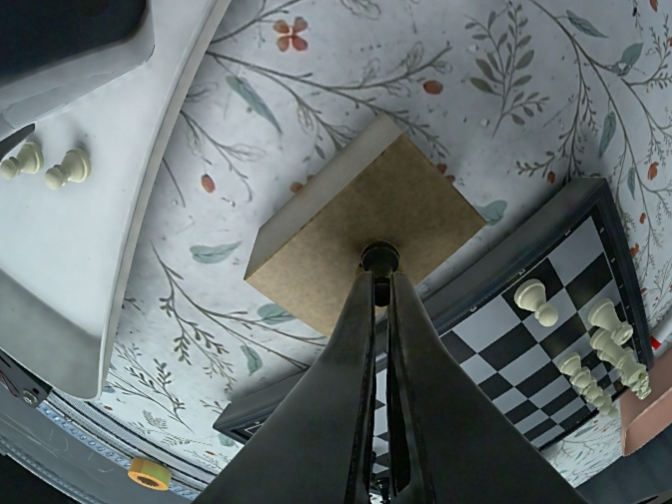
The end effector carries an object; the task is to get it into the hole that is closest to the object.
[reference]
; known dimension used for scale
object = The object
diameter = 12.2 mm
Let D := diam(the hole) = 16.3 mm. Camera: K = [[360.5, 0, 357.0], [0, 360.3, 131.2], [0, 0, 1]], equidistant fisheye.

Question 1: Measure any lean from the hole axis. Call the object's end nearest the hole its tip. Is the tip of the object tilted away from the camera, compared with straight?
Yes
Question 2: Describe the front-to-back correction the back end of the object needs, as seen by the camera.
Leaning away from the camera
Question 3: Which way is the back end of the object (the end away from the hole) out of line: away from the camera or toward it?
Toward it
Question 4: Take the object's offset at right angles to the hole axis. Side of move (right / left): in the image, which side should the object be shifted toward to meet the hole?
Left
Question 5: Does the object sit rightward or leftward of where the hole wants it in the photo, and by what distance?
Rightward, 1.8 mm
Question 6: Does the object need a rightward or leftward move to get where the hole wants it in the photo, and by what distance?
Leftward, 1.8 mm
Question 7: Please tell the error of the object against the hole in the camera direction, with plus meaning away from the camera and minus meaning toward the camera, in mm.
-7.7 mm
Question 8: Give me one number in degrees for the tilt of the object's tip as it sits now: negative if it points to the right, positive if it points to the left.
-7°
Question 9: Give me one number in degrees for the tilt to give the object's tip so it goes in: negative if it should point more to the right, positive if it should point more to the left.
+7°
